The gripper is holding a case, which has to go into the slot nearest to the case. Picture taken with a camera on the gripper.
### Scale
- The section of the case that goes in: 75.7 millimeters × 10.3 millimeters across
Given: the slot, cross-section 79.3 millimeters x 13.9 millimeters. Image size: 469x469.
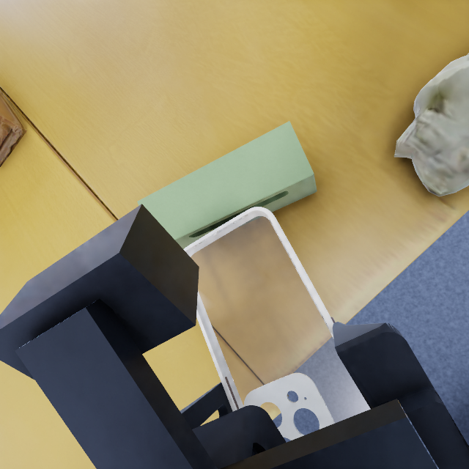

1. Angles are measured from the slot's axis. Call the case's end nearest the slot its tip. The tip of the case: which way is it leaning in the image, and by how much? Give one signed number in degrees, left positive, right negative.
4°
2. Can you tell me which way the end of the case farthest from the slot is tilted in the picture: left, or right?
Right
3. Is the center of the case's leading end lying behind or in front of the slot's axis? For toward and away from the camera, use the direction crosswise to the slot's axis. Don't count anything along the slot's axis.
In front
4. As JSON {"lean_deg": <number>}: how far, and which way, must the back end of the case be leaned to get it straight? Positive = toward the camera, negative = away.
{"lean_deg": -11}
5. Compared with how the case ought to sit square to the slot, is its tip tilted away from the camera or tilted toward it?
Away from the camera
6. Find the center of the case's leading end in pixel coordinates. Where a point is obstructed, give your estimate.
[218, 228]
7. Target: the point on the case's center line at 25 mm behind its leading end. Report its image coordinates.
[233, 260]
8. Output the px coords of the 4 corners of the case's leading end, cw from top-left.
[179, 249], [254, 203], [258, 207], [186, 251]
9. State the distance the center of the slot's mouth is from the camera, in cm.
22.0 cm
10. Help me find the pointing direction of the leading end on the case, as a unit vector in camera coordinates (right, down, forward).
[-0.41, -0.84, 0.36]
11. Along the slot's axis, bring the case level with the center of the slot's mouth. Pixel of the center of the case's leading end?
[215, 221]
